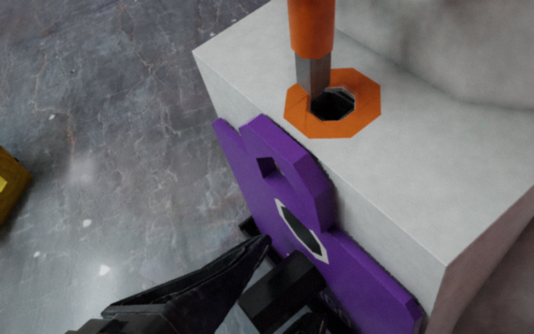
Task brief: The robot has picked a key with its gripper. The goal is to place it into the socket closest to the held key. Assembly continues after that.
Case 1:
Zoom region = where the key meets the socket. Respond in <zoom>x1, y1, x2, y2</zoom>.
<zoom>240, 30, 380, 170</zoom>
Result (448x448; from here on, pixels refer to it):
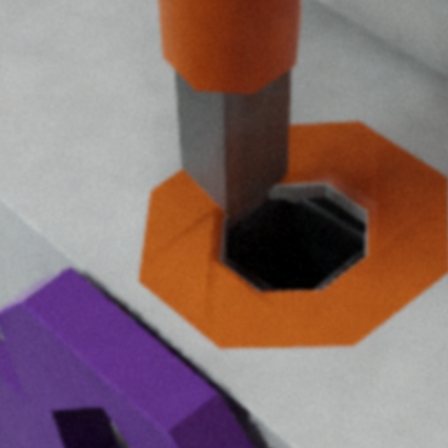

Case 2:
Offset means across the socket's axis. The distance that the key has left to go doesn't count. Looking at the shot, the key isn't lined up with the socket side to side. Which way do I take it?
Right

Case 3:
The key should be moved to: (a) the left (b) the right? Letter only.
b

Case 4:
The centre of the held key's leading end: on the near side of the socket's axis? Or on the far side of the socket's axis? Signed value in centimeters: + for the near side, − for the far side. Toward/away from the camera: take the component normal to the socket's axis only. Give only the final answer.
-0.22

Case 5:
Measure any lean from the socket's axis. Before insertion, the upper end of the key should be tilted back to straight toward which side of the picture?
Left

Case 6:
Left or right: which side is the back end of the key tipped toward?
Right

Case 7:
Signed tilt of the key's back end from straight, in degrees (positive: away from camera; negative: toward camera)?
-10°

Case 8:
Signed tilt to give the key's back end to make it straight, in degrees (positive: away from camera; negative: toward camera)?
+10°
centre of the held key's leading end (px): [234, 186]
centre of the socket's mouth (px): [293, 229]
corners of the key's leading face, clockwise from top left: [189, 183], [240, 149], [280, 189], [229, 225]
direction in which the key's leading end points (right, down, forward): [0.10, 0.44, 0.89]
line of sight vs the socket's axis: 44°
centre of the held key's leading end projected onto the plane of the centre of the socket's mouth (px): [239, 221]
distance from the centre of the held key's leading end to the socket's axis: 0.59 cm
